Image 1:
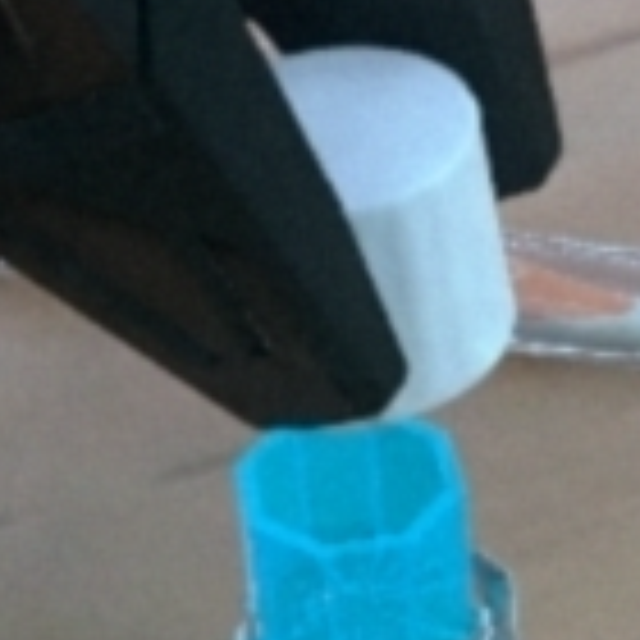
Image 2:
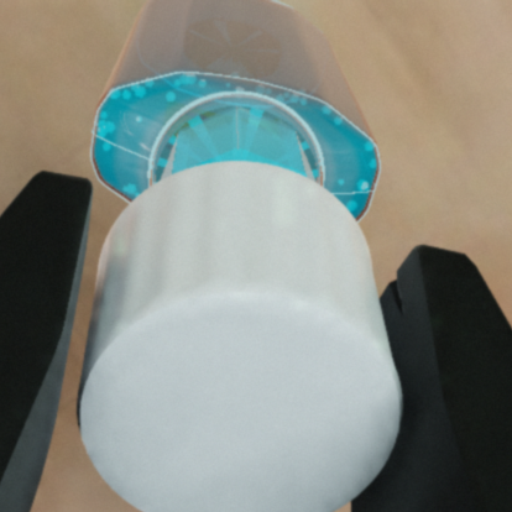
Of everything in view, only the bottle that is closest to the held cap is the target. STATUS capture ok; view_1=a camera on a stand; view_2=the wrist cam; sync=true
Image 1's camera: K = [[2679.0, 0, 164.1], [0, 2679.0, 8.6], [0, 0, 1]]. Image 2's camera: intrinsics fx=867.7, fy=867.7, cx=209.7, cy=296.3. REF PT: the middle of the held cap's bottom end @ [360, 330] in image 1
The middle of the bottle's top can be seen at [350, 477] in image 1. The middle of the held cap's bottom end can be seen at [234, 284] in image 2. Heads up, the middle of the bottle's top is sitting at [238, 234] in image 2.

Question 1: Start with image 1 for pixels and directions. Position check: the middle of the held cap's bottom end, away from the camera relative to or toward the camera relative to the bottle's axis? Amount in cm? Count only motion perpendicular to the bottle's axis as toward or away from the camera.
Away, 0.01 cm

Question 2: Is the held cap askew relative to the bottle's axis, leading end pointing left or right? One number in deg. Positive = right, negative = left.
5
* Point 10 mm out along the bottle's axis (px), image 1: [341, 375]
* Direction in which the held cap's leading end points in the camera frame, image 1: [0.19, 0.85, 0.49]
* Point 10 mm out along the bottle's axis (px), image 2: [240, 279]
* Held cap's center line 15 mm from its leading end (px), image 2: [238, 397]
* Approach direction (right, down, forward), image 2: [0.02, -0.47, 0.88]
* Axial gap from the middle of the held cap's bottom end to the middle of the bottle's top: 1.40 cm
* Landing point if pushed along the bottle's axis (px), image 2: [233, 219]
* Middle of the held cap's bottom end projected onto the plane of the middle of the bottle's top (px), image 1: [372, 475]

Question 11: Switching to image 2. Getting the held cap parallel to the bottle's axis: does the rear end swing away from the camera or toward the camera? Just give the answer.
Toward
